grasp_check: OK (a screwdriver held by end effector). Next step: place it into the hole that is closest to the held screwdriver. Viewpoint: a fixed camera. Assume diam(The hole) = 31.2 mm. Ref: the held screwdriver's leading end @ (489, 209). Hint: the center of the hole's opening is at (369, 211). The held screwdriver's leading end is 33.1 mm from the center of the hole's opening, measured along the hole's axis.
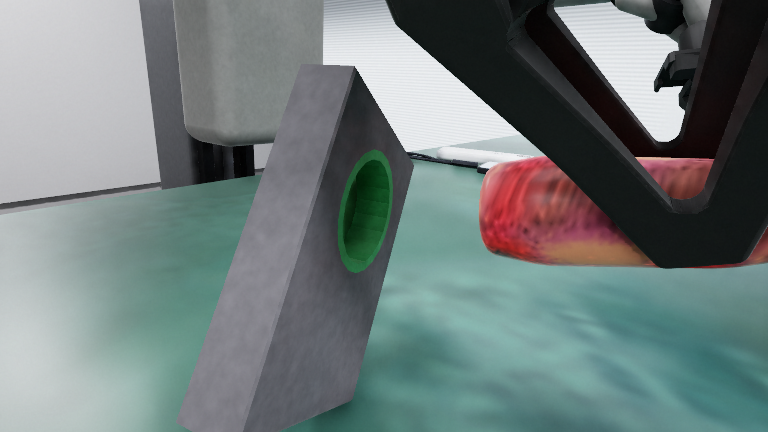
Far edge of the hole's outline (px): (387, 213)
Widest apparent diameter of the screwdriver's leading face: 87 px
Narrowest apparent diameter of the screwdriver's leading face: 24 px
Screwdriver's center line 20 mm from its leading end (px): (564, 210)
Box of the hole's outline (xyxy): [343, 159, 389, 263]
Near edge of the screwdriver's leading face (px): (475, 206)
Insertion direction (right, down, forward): [-0.91, -0.17, 0.37]
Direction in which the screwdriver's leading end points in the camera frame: [-0.86, -0.03, 0.52]
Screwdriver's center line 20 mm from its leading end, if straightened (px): (563, 221)
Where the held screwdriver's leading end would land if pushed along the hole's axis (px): (385, 192)
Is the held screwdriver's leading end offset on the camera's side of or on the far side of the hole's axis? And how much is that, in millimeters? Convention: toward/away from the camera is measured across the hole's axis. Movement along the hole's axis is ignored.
Far side, 10.5 mm
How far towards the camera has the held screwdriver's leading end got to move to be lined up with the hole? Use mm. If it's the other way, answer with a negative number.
10.5
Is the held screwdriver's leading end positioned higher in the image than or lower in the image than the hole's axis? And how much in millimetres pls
Higher, 6.9 mm
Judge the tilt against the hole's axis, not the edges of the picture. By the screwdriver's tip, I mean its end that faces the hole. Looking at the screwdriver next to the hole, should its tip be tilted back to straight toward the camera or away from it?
Its tip should be tilted back toward the camera.
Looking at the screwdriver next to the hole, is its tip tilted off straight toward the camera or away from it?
Its tip is tilted off away from the camera.
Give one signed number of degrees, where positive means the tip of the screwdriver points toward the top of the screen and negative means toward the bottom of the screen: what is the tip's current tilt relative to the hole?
-8
